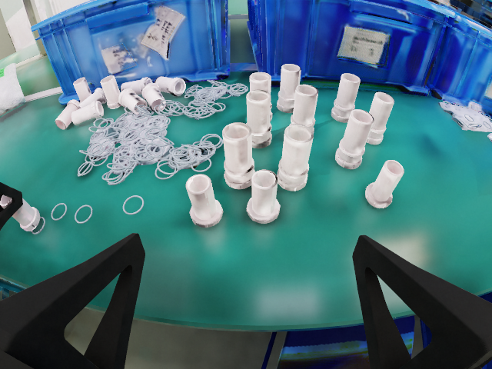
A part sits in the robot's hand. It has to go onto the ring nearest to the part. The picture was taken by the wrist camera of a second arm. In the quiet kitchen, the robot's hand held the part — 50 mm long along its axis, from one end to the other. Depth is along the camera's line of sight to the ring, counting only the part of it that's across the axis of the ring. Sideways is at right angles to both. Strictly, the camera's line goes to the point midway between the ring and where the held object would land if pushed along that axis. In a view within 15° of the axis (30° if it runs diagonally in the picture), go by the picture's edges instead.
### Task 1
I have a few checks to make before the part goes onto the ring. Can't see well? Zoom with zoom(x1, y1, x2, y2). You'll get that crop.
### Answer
zoom(0, 170, 100, 270)
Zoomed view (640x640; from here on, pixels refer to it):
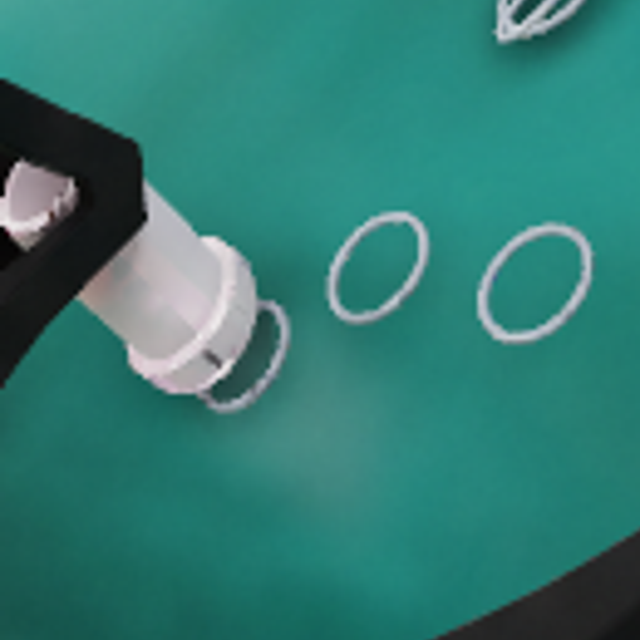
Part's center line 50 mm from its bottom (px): (45, 174)
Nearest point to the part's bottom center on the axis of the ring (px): (233, 347)
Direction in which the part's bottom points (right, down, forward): [0.04, 0.62, 0.78]
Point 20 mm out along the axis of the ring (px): (176, 292)
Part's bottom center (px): (210, 333)
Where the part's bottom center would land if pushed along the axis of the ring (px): (216, 339)
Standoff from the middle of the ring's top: 2.1 mm

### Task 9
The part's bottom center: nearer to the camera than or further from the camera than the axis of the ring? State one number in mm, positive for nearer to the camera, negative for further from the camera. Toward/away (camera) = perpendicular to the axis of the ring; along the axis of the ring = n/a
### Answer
-9.0
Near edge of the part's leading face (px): (239, 360)
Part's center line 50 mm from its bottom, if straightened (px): (48, 171)
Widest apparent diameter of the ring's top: 124 px
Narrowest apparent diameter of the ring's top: 73 px
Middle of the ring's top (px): (240, 353)
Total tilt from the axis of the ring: 1°
